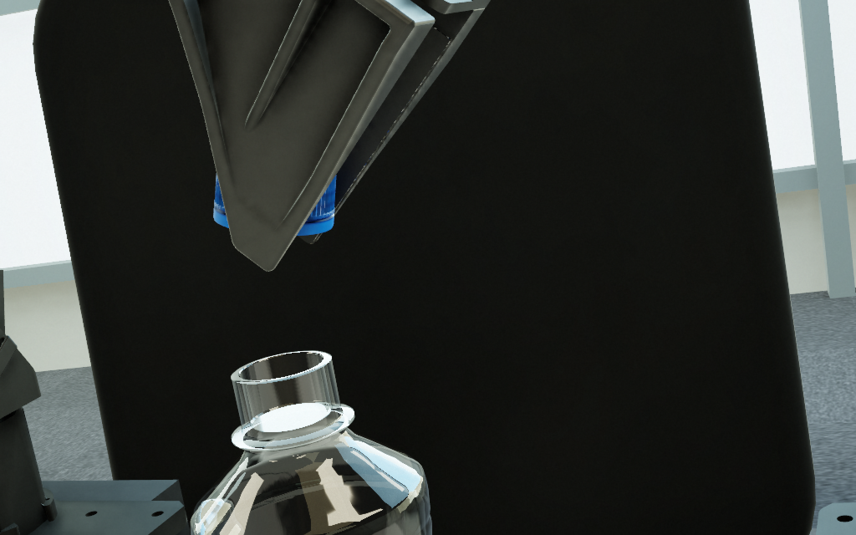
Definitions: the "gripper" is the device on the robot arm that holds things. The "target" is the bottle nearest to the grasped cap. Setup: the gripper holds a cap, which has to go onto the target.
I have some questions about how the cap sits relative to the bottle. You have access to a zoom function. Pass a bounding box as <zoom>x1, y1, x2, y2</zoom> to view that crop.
<zoom>90, 150, 430, 490</zoom>
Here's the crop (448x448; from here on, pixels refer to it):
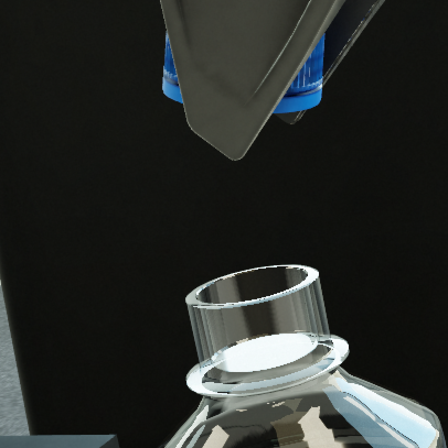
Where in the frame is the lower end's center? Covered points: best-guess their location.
(242, 94)
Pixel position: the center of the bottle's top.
(251, 284)
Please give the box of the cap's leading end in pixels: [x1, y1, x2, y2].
[163, 77, 320, 113]
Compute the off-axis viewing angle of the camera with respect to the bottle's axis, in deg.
75
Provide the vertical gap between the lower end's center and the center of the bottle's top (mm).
35
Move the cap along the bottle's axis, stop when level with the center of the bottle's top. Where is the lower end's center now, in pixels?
(274, 258)
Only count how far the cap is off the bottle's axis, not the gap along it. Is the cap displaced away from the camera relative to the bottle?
Yes
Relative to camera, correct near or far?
Near
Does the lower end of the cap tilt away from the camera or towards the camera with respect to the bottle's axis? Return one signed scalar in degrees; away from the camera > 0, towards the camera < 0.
+5
